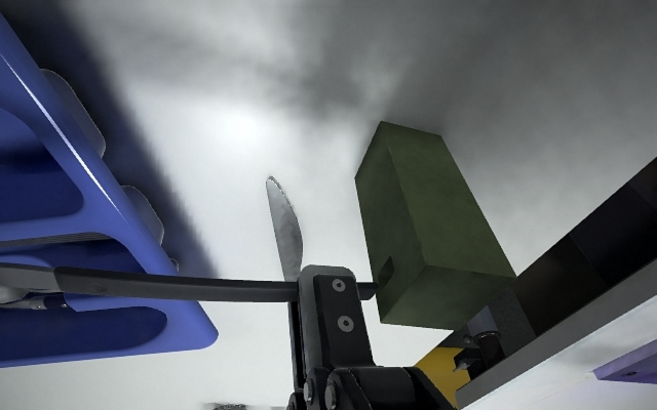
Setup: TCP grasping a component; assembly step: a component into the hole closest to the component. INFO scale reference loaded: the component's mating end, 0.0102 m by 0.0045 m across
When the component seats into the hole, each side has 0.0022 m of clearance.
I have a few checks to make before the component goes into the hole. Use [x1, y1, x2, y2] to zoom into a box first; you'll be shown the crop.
[340, 240, 460, 360]
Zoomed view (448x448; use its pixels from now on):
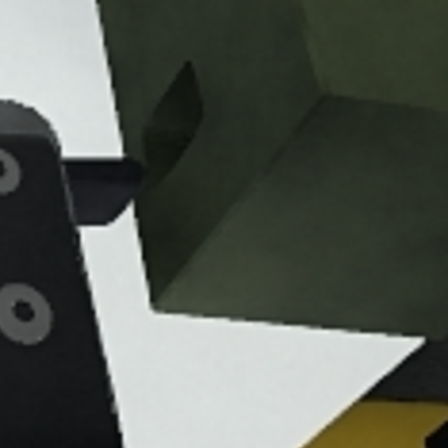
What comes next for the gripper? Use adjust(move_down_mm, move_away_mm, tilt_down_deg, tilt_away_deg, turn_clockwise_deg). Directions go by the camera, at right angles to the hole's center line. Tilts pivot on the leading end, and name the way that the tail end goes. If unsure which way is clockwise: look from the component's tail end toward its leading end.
adjust(-7.9, -3.8, -3, 4, -1)
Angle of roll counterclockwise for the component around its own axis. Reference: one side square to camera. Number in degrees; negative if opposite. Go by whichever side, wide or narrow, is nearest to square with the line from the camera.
31.6
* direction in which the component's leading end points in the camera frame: [0.94, 0.12, 0.32]
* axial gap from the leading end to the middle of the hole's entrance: 2 mm
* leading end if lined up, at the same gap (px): [152, 123]
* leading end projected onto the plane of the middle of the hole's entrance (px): [150, 196]
